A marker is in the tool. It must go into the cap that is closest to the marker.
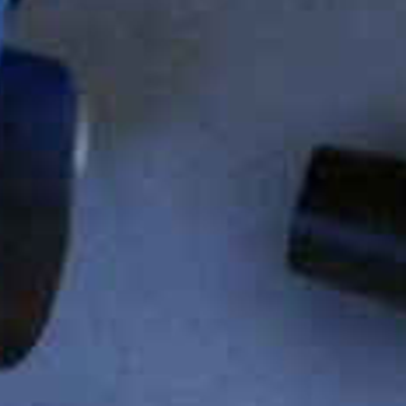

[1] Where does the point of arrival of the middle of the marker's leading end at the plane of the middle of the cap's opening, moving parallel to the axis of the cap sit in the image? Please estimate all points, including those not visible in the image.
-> [307, 188]

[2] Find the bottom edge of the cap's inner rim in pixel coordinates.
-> [287, 267]

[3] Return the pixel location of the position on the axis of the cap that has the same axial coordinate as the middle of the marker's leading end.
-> [80, 155]

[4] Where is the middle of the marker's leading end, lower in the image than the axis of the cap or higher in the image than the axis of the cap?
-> Higher

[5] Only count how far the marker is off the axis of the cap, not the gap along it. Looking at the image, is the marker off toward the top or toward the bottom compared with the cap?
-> It's off toward the top of the image.

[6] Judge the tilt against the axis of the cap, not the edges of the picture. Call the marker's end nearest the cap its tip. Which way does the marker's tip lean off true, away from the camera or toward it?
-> Away

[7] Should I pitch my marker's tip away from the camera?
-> No.

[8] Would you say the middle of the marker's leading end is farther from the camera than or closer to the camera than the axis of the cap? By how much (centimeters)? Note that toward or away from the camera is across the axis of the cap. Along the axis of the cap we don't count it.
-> Hard to tell from this view: probably between 1.5 cm closer and 0.5 cm farther. A closer look or another angle would help.

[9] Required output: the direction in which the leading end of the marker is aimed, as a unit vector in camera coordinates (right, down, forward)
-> [0.99, 0.07, 0.15]

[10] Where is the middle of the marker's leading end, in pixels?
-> [86, 135]

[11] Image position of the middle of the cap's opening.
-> [302, 208]

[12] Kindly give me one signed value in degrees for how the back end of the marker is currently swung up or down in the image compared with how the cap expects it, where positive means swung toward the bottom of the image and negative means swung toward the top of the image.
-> +8°

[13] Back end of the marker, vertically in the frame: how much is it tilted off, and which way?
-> 8°, down
